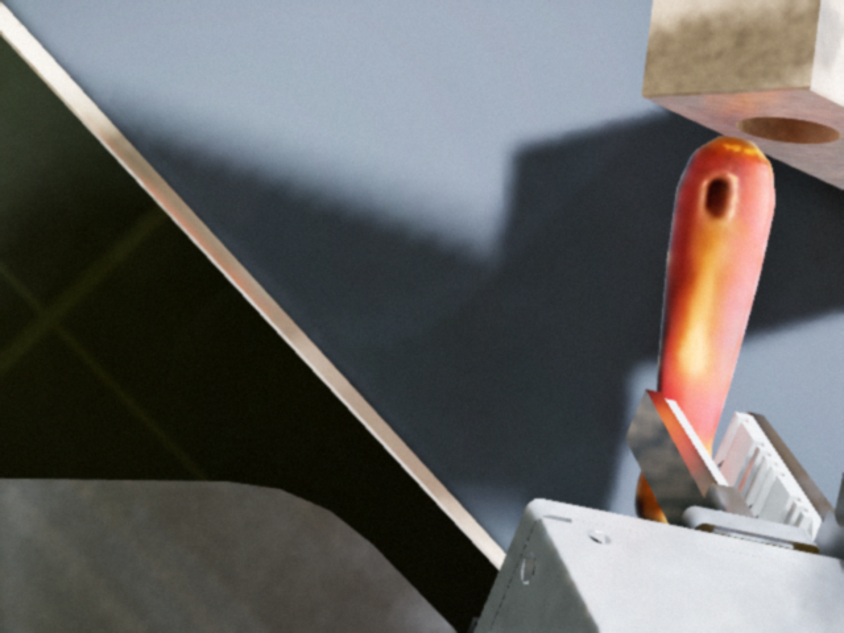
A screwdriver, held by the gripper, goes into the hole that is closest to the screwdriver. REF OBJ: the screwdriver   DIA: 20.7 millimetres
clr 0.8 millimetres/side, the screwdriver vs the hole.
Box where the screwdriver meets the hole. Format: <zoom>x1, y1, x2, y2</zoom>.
<zoom>334, 0, 844, 510</zoom>
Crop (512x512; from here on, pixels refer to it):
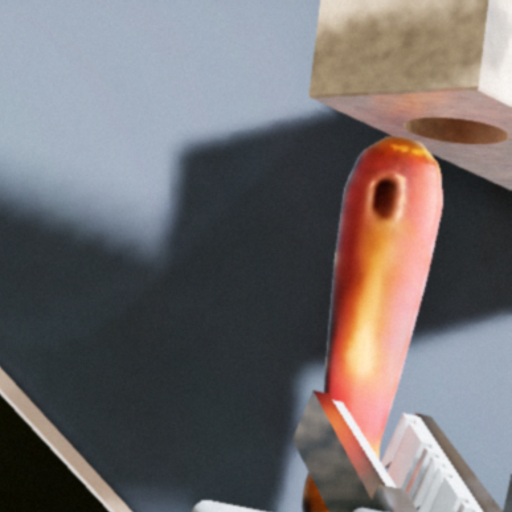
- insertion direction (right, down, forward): [0.13, -0.98, 0.16]
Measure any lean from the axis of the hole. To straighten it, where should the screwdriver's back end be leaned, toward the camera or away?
It should be leaned toward the camera.
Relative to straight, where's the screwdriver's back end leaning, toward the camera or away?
It's leaning away from the camera.
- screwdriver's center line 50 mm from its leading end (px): [362, 375]
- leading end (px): [403, 140]
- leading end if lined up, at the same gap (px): [453, 154]
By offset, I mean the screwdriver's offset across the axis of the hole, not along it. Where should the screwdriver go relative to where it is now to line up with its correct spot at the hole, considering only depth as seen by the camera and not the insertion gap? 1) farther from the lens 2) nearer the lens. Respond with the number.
1
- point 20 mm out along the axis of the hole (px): [445, 223]
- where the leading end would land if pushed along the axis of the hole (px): [406, 117]
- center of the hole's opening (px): [456, 131]
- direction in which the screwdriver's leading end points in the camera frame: [0.18, -0.98, 0.06]
